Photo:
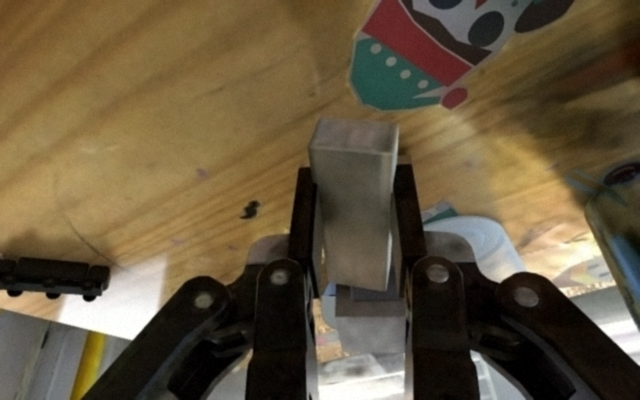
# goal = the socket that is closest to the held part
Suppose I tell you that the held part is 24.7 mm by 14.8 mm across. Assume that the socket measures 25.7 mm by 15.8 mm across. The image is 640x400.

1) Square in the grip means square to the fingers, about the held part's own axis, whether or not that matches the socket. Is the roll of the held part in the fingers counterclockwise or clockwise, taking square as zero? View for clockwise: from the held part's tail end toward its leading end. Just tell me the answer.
Clockwise

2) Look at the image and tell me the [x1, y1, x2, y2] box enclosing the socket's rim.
[350, 266, 412, 300]

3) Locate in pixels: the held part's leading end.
[359, 272]

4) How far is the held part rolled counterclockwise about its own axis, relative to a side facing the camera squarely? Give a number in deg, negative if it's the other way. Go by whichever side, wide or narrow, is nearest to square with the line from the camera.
-12.1

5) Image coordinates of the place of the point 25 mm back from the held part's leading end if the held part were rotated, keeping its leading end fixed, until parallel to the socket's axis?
[358, 243]

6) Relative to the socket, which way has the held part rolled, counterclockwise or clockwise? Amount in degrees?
Clockwise, 11.0°

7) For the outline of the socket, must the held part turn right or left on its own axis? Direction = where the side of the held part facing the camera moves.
Right

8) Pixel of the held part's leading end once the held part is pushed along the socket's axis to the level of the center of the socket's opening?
[360, 276]

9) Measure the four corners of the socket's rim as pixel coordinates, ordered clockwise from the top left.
[350, 266], [408, 266], [412, 300], [350, 300]

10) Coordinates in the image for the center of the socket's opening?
[380, 283]

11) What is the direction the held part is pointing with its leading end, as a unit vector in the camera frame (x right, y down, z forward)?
[0.10, 0.67, 0.74]

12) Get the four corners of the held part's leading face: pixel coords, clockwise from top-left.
[335, 254], [390, 262], [386, 292], [328, 282]

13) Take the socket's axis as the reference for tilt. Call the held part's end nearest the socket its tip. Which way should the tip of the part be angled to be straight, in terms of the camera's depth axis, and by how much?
Away from the camera, 5.7°

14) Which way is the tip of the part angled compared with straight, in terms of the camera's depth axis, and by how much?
Toward the camera, 5.7°

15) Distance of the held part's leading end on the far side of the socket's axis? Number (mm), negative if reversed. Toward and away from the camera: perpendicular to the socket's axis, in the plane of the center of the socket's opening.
3

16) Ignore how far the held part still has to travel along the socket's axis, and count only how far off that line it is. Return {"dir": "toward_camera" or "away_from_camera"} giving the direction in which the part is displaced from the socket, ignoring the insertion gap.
{"dir": "away_from_camera"}
